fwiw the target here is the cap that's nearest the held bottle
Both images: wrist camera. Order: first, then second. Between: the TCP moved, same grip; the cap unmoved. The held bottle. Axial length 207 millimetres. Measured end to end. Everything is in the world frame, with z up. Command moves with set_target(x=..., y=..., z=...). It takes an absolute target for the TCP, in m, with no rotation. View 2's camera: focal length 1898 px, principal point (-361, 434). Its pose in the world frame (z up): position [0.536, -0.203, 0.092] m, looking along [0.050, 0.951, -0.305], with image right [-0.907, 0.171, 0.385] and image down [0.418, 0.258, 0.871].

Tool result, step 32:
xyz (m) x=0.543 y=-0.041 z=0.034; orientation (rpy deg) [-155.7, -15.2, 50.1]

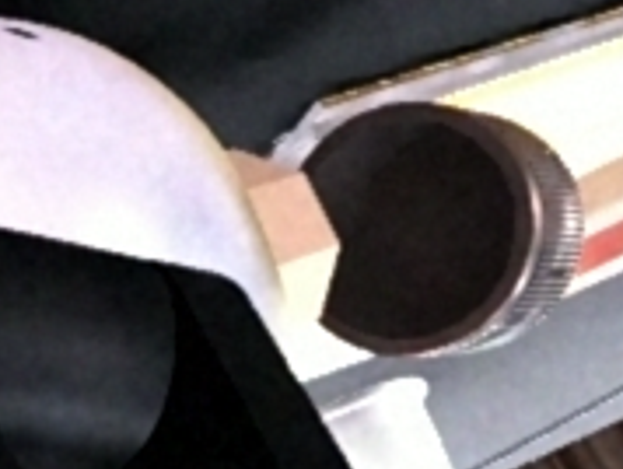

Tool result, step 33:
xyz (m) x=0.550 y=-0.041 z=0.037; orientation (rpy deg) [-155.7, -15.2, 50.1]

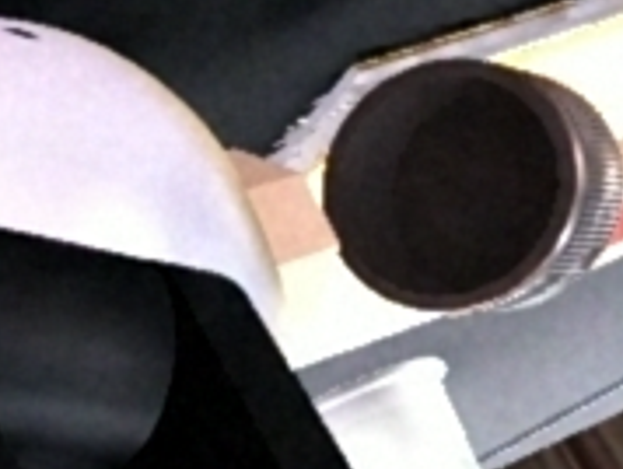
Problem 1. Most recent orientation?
[-155.7, -15.2, 50.1]
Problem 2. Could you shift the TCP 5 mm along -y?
set_target(x=0.550, y=-0.046, z=0.037)
